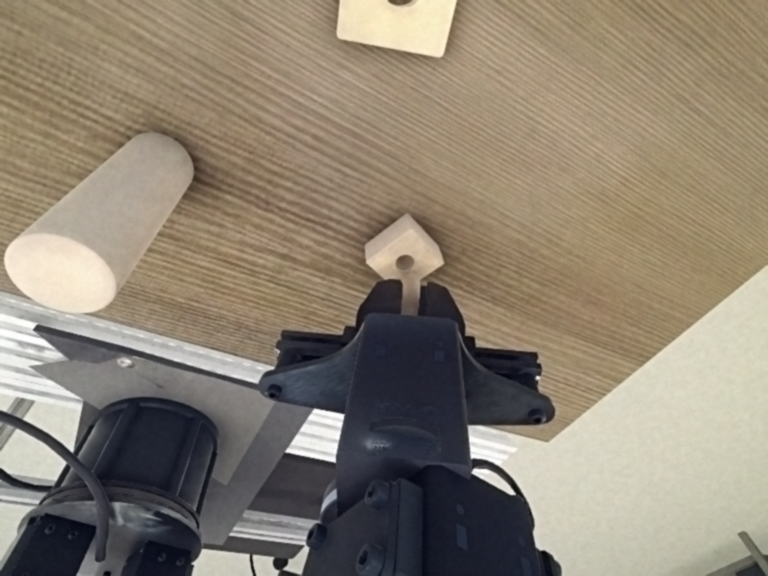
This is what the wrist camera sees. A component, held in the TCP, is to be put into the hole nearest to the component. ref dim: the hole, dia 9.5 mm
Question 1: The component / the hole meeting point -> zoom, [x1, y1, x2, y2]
[370, 220, 470, 320]
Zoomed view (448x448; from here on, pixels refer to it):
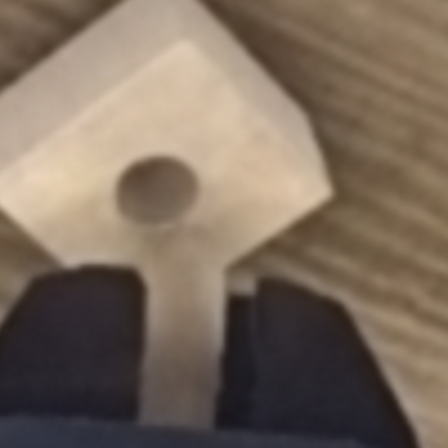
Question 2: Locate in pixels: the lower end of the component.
(186, 254)
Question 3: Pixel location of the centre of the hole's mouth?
(156, 193)
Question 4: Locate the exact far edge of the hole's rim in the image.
(164, 227)
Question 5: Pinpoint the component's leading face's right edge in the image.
(224, 248)
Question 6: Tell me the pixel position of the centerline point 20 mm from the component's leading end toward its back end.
(181, 346)
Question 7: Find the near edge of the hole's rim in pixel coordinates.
(148, 159)
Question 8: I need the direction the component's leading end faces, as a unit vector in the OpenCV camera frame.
[0.09, -0.52, 0.85]
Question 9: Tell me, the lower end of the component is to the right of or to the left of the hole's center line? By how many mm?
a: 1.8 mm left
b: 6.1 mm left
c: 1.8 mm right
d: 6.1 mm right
c
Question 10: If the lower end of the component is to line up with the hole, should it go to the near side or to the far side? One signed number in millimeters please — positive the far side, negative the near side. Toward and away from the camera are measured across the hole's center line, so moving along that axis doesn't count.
-8.3
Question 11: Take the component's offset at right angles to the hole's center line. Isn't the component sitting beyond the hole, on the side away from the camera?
Yes
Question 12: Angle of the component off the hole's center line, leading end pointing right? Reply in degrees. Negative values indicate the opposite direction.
8
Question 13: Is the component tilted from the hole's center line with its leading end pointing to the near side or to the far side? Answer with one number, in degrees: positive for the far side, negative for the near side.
8
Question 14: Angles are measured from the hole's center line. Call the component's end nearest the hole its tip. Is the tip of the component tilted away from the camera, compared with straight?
Yes
